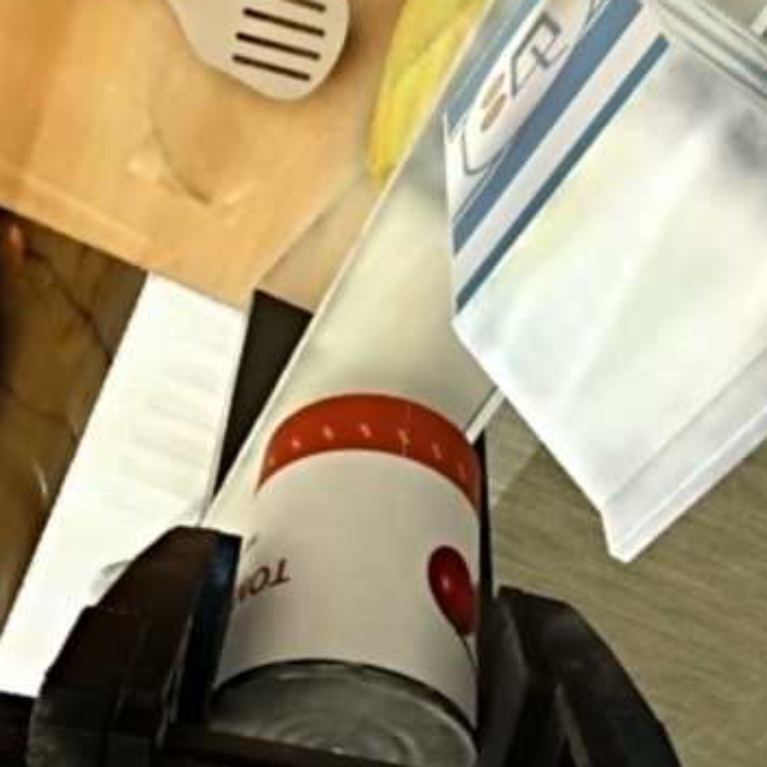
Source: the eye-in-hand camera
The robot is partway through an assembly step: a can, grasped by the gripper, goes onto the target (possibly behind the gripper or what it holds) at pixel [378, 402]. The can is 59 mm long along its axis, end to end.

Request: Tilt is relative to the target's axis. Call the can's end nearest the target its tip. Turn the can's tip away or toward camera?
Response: away
